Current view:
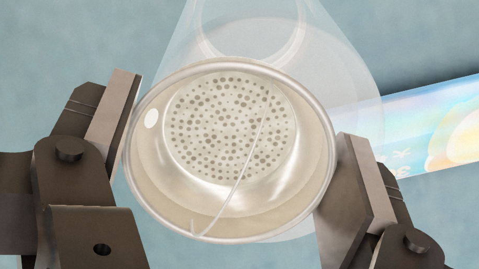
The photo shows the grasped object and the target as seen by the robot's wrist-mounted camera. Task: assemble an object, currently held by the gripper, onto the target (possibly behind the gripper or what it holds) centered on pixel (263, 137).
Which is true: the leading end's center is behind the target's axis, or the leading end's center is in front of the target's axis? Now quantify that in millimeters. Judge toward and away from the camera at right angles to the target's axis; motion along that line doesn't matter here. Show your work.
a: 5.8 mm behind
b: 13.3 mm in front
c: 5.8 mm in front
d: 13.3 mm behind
Leading end at (229, 130), target at (263, 137)
Gap along the axis ≈ 8.5 mm
Pushed straight on, it lands at (229, 119)
Its miss has a component of 19.9 px toward the viewer
Scale that way ≈ 3.46 px/mm
Offset = 19.9 / 3.46 = 5.8 mm
Final answer: c
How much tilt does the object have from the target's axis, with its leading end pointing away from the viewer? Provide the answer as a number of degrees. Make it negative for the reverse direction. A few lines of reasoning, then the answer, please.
If it were straight, the object would be seen about 20° from end-on
It's seen about 29° from end-on
Its tail end leans 29 - 20 = 9° away from the viewer, so its leading end points toward the viewer
Final answer: -9
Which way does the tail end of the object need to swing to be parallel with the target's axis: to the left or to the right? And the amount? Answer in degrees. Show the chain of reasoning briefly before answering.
Leading end at (229, 130)
30 mm back along its center line: (228, 198)
If it were straight, that would be at (228, 179)
The difference has a component of 1.7 px to the left
At about 4.61 px/mm, that's 1.7 / 4.61 = 0.4 mm
Its tail end leans asin(0.4 / 30) = 1° that way, so its leading end points to the right
Final answer: right, 1°
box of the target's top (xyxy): [142, 17, 384, 243]
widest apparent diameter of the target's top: 243 px
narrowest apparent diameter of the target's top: 226 px
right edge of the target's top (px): (386, 131)
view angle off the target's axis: 21°
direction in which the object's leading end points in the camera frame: [0.03, -0.52, 0.85]
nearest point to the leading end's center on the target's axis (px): (264, 149)
